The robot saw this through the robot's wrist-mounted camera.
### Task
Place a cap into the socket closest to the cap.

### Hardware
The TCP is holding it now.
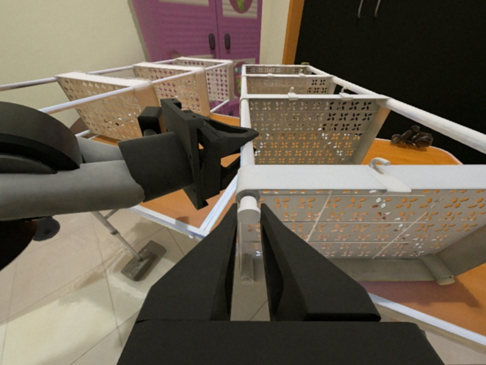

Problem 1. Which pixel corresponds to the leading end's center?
(248, 201)

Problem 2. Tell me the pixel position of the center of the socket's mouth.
(248, 198)

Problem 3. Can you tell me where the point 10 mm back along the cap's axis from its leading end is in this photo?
(248, 210)

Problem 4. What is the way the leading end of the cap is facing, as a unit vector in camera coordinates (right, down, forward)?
[0.00, -0.65, 0.76]

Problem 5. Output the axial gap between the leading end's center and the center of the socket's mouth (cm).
0.07

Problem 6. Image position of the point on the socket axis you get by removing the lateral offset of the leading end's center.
(248, 199)

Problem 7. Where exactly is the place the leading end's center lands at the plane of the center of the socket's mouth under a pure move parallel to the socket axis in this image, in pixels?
(248, 200)

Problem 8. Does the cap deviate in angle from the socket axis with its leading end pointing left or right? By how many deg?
0°

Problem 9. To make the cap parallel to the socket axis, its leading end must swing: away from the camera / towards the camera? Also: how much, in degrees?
1° towards

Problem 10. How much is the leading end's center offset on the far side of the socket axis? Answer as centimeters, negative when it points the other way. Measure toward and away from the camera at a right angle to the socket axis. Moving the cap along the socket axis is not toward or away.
0.22

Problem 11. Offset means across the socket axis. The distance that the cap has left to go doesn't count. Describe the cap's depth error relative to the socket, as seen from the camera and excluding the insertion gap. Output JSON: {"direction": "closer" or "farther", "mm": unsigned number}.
{"direction": "farther", "mm": 2.2}
